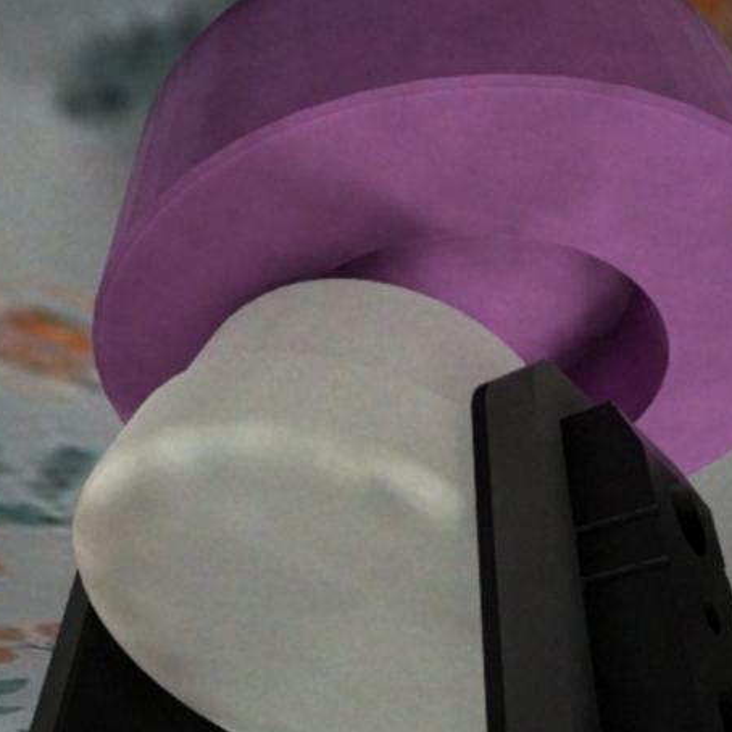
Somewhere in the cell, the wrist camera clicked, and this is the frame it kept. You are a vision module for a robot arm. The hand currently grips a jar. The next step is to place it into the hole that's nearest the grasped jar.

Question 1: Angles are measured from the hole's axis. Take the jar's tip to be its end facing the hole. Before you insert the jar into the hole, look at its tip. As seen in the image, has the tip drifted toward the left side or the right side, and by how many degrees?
The right side, 14.6 degrees

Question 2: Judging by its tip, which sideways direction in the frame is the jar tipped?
Right

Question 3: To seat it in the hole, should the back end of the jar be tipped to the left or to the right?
right

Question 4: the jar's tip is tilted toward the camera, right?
no

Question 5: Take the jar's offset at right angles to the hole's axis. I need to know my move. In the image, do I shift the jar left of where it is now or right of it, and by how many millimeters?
Right of it, 12 mm

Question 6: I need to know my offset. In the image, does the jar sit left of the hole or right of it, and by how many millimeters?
Left of it, 12 mm

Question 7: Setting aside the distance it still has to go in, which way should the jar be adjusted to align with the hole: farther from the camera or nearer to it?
Farther

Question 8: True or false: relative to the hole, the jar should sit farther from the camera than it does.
True

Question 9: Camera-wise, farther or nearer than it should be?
Nearer
